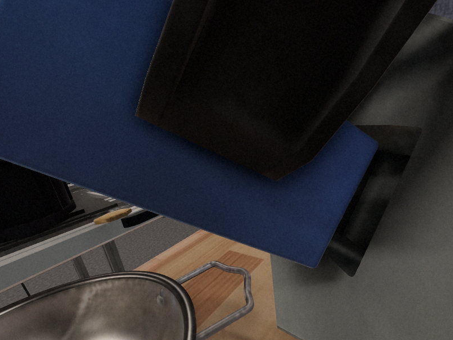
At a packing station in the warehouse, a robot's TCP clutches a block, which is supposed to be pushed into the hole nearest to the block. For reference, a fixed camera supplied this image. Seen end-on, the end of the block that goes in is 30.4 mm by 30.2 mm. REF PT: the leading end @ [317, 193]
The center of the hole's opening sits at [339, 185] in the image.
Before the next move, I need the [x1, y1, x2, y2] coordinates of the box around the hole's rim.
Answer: [290, 124, 426, 279]
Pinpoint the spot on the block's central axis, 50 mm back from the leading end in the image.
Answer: [111, 88]
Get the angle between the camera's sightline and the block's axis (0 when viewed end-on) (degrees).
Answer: 59 degrees
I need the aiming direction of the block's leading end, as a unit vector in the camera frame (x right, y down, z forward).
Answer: [0.84, 0.39, 0.37]
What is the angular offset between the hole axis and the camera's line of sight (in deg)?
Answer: 52 degrees
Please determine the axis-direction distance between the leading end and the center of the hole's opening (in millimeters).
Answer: 5.4 mm
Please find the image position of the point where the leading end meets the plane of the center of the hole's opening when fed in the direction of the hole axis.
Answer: [332, 198]
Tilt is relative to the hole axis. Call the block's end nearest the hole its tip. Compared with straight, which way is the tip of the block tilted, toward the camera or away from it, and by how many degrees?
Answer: Toward the camera, 3°
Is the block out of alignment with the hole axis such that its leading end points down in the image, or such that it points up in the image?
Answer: down
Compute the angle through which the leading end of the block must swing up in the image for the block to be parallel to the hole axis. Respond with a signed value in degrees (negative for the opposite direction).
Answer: 6
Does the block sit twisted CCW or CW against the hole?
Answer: It sits twisted 2° CCW.
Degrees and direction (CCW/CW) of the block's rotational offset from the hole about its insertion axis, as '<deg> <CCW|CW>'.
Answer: 2 CCW
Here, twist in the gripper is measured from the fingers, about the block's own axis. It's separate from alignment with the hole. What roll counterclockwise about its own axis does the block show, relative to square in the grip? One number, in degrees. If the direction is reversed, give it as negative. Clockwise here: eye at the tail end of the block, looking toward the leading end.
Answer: 1
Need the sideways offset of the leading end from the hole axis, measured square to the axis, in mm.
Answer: 3.9 mm
